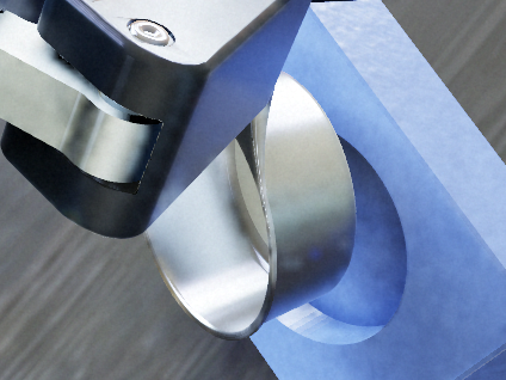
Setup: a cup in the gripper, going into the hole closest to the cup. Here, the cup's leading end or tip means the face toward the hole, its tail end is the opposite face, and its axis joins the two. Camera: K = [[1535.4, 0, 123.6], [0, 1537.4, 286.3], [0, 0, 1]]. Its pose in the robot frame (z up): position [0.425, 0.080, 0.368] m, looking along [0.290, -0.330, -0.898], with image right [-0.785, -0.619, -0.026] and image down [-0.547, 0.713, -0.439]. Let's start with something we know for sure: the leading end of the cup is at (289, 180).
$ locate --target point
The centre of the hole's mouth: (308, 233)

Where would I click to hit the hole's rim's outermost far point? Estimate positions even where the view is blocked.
(236, 267)

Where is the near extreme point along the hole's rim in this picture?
(390, 194)

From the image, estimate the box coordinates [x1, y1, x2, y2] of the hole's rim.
[220, 118, 407, 344]

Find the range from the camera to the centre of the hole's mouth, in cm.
36.0 cm

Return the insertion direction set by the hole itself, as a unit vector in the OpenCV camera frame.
[0.71, -0.35, 0.61]

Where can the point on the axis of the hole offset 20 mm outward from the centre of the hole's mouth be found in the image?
(251, 263)

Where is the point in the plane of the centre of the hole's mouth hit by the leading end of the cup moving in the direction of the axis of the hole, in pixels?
(315, 168)

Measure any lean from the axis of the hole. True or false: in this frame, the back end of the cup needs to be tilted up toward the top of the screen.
False

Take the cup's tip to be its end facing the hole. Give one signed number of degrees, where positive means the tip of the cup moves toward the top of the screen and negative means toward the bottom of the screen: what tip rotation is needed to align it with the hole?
8

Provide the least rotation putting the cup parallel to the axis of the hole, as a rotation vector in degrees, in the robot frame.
[7, -7, 12]

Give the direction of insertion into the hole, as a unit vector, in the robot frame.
[-0.19, -0.89, -0.41]

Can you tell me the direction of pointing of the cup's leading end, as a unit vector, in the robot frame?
[-0.41, -0.87, -0.26]

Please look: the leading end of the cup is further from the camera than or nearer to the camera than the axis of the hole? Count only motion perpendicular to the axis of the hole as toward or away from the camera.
nearer

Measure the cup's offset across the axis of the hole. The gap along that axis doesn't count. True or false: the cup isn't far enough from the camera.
True

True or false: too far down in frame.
False

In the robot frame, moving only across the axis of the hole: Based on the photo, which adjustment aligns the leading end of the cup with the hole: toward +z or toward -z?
-z

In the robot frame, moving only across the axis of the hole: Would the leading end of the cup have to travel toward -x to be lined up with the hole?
yes

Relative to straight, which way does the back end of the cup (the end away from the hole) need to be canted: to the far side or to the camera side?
Camera side

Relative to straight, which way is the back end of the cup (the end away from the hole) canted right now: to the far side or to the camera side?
Far side
